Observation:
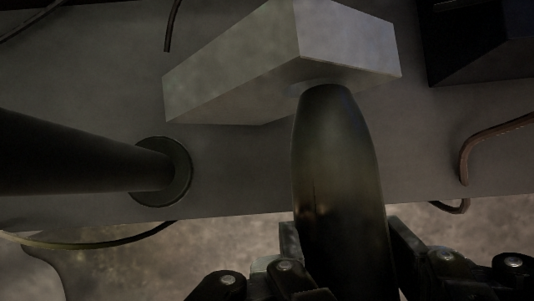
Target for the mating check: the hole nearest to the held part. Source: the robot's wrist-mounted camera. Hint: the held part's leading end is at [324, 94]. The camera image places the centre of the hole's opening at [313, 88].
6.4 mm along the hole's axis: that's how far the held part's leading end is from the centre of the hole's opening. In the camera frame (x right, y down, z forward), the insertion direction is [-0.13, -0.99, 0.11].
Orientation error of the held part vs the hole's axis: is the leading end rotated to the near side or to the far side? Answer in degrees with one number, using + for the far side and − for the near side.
15

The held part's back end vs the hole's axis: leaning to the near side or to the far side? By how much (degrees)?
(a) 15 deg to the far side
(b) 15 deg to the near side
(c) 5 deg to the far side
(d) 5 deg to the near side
b

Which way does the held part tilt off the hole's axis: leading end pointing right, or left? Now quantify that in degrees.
2 deg right

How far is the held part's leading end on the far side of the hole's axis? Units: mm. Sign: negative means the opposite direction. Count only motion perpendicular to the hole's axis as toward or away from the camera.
-9.7
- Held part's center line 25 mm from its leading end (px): [330, 143]
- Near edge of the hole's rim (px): [311, 79]
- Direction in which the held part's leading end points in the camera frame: [-0.05, -0.94, 0.34]
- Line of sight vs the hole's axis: 76 deg
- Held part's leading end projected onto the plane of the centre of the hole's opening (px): [322, 81]
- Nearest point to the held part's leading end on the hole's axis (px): [315, 100]
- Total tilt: 15 deg
